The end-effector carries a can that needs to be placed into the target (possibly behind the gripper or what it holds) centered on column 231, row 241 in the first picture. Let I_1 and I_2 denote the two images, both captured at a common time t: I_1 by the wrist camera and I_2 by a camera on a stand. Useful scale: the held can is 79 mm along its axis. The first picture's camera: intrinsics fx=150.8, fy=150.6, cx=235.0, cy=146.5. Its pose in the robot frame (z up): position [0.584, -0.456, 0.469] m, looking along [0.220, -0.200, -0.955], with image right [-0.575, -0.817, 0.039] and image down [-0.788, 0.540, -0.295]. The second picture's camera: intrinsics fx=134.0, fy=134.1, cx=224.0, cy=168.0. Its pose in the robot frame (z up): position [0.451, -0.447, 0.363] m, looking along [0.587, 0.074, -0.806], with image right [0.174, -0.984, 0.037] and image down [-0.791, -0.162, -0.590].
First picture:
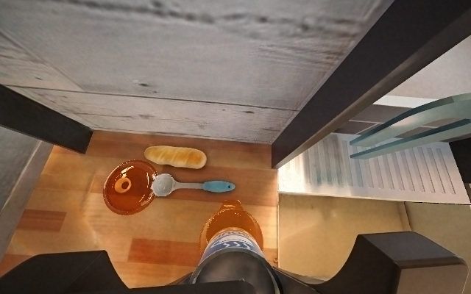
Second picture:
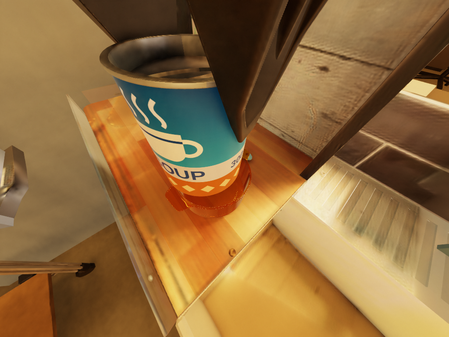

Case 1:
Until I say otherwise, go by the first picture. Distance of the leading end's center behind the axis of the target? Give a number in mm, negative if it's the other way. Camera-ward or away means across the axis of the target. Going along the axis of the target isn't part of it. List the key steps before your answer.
The first picture: leading end at [232, 258], target at [231, 241]
The second picture: leading end at [203, 163], target at [212, 170]
Let g be the gap along the axis, d the offset away from the first picture's camera, and s the offset to the right in the first picture
s ≈ 0.2 mm
In the first picture it looks 16.2 mm out along the axis: 0.26 g + 0.97 d = 16.2
In the second picture it looks 7.3 mm out along the axis: 0.58 g - 0.55 d - 0.6 s = 7.3
Solving: g = 22.8 mm, d = 10.6 mm
Answer: 10.6
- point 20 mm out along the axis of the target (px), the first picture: [231, 247]
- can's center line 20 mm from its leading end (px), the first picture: [232, 266]
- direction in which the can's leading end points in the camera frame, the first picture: [-0.04, 0.31, 0.95]
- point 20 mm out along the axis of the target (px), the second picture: [211, 158]
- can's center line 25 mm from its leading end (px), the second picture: [201, 142]
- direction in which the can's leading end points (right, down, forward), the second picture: [-0.04, 0.60, 0.80]
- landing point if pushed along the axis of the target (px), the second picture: [205, 177]
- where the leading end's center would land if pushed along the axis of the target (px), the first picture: [232, 251]
